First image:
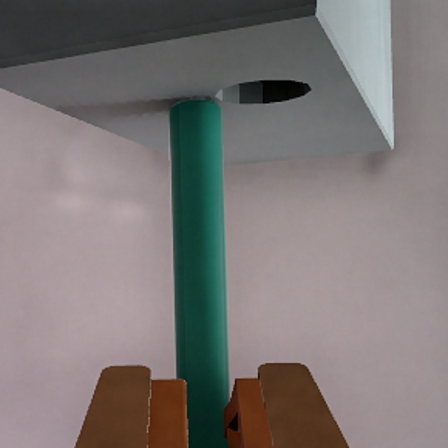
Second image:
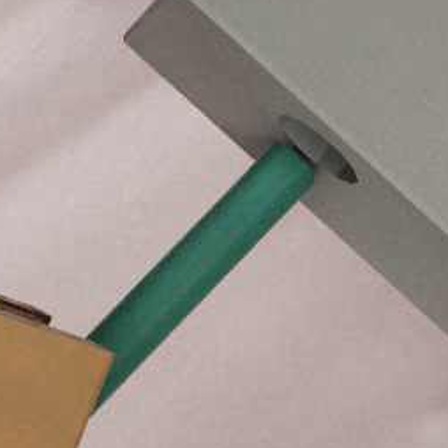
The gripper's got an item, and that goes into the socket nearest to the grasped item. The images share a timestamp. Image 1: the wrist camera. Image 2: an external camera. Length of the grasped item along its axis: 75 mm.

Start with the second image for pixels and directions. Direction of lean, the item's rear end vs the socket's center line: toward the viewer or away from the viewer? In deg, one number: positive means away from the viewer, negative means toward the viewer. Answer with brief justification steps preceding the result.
If it were straight, the item would be seen about 77° from end-on
It's seen about 75° from end-on
Its rear end leans 77 - 75 = 2° toward the viewer, so its leading end points away from the viewer
Answer: -2
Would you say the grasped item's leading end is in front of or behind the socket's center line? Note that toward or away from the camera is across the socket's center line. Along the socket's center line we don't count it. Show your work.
The second image: leading end at (296, 160), socket at (317, 149)
The first image: leading end at (194, 106), socket at (263, 92)
Let g be the gap along the axis, d the offset away from the second image's camera, and s the offset to the right in the second image
s ≈ -0.8 mm
In the second image it looks 2.0 mm out along the axis: 0.97 g + 0.24 d = 2.0
In the first image it looks -6.4 mm across the axis (right is positive): -0.94 d + 0.35 s = -6.4
Solving: g = 0.5 mm, d = 6.5 mm
Answer: Behind
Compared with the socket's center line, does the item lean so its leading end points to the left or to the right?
Right
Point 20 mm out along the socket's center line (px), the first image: (270, 313)
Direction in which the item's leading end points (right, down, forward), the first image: [-0.03, -1.00, 0.03]
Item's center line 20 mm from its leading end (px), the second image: (136, 326)
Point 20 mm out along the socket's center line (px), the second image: (163, 330)
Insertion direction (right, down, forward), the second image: [0.64, -0.75, 0.19]
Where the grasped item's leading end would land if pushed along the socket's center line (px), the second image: (299, 157)
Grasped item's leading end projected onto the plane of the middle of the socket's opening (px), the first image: (194, 101)
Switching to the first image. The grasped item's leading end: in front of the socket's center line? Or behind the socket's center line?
Behind
